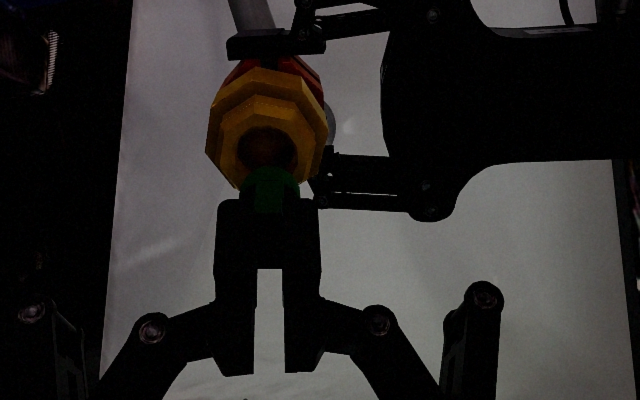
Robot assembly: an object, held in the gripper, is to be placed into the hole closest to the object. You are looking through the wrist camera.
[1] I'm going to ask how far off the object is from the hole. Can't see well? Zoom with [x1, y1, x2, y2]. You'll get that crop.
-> [190, 100, 360, 270]
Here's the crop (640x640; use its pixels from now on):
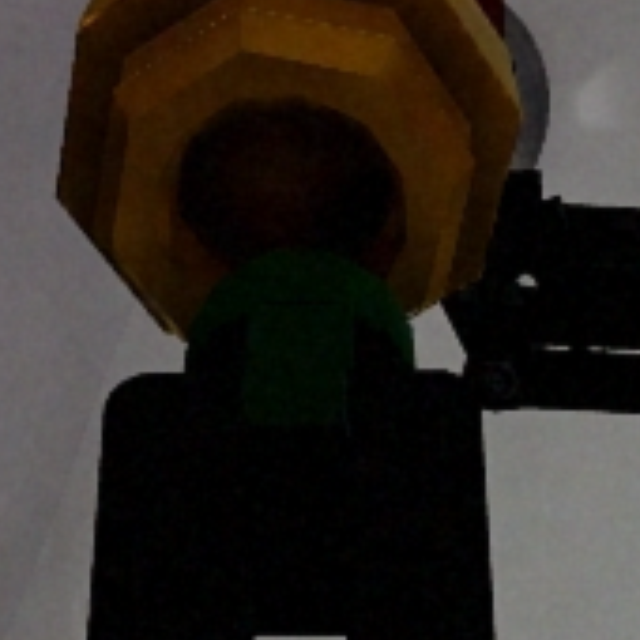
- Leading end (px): (302, 337)
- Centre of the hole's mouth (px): (281, 214)
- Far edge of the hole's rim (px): (273, 320)
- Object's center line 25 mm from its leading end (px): (296, 516)
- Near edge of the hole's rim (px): (291, 103)
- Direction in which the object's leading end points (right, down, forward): [-0.08, -0.46, 0.88]
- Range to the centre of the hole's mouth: 14.1 cm
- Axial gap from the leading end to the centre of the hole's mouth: 7.7 mm
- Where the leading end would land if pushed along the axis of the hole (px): (305, 292)
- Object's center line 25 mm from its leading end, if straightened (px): (289, 518)

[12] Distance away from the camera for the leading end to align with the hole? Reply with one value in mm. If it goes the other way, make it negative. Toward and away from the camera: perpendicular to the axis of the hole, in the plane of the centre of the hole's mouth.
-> -6.3

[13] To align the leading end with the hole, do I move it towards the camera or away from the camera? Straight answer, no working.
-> Towards

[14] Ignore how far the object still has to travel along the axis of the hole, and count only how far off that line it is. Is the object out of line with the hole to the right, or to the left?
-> right

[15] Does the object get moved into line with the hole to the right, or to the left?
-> left
